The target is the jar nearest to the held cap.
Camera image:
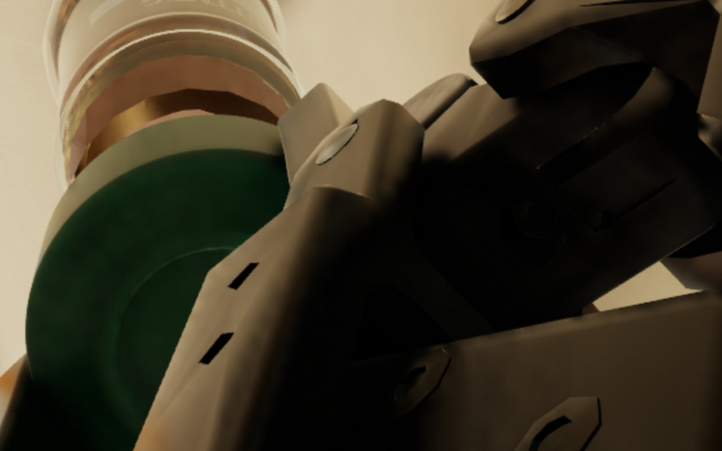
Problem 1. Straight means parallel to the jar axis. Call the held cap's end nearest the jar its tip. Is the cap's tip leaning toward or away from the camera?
It's leaning away from the camera.
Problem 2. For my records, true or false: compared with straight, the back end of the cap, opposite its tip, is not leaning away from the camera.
True
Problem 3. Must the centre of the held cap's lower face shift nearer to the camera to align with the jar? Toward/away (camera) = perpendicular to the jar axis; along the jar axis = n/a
No
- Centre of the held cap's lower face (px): (210, 278)
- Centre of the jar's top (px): (193, 212)
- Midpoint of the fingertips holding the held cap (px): (215, 297)
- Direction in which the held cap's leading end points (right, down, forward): [-0.06, -0.24, 0.97]
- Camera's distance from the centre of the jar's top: 21.2 cm
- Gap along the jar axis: 33.0 mm
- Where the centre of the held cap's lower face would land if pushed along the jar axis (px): (191, 178)
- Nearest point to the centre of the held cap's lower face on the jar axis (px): (212, 318)
